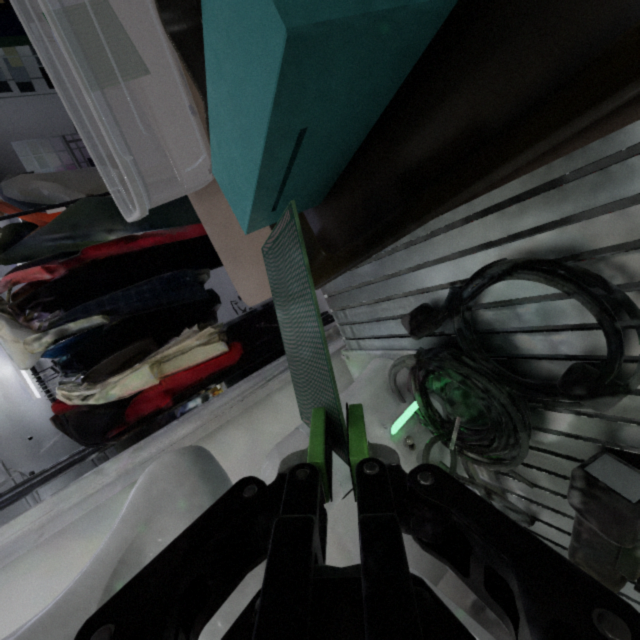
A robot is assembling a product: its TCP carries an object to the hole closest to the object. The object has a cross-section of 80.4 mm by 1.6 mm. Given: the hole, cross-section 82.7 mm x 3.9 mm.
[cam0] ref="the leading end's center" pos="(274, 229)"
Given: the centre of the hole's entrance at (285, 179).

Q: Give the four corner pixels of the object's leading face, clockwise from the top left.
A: (291, 200), (294, 199), (263, 247), (261, 248)
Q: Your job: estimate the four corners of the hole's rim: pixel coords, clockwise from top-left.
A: (300, 129), (308, 126), (275, 210), (270, 212)
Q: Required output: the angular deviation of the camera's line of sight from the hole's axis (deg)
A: 69°
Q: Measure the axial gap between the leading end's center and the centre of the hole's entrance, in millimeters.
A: 21.5 mm
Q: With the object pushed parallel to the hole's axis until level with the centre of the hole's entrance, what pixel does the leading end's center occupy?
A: (255, 193)
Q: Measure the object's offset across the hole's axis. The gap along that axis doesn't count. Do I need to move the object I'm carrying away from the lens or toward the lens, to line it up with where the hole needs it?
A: I need to move it away from the lens.
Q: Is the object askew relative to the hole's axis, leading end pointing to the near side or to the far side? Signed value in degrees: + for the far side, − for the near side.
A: 2
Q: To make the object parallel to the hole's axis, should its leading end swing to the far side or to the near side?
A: near side
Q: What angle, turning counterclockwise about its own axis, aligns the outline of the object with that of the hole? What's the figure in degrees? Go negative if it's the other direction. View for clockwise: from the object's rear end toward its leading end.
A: 1
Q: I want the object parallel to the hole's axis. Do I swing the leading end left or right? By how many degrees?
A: left, 15°
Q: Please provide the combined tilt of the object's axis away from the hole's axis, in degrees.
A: 15°
